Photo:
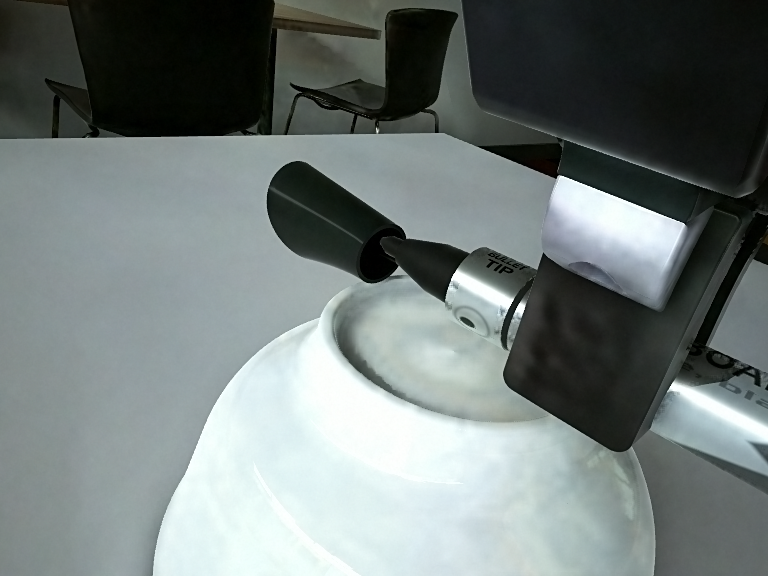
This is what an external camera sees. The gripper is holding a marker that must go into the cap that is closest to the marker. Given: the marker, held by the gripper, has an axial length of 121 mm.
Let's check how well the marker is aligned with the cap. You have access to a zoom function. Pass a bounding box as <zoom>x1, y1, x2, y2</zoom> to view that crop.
<zoom>260, 90, 500, 330</zoom>
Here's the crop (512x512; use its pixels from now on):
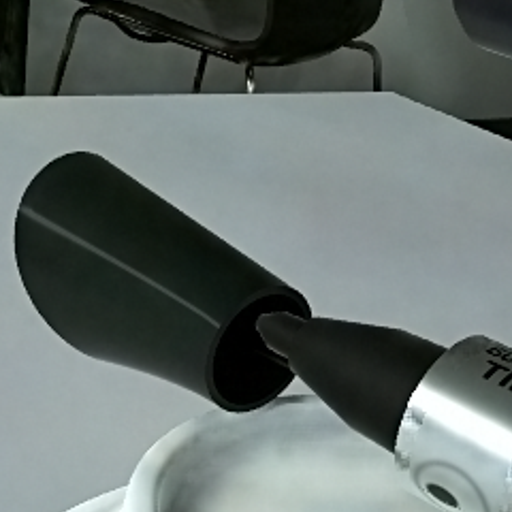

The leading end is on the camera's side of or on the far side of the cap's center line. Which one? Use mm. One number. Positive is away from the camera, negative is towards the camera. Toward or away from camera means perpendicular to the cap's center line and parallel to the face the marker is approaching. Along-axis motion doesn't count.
-11

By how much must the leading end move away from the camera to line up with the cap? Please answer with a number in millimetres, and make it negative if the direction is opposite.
11

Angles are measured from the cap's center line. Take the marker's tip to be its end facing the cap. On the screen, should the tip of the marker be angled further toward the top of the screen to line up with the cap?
Yes

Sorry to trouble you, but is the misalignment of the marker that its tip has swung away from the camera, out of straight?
No

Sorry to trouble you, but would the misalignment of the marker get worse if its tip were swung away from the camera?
No

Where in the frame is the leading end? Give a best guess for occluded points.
(259, 320)

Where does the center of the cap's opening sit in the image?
(260, 350)

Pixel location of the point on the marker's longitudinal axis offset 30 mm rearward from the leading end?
(507, 444)

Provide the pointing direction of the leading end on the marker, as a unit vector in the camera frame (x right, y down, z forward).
[-0.72, -0.40, 0.57]

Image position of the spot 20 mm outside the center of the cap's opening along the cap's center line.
(387, 433)

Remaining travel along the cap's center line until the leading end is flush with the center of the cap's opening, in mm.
7 mm

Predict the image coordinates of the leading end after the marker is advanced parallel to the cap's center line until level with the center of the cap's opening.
(215, 293)
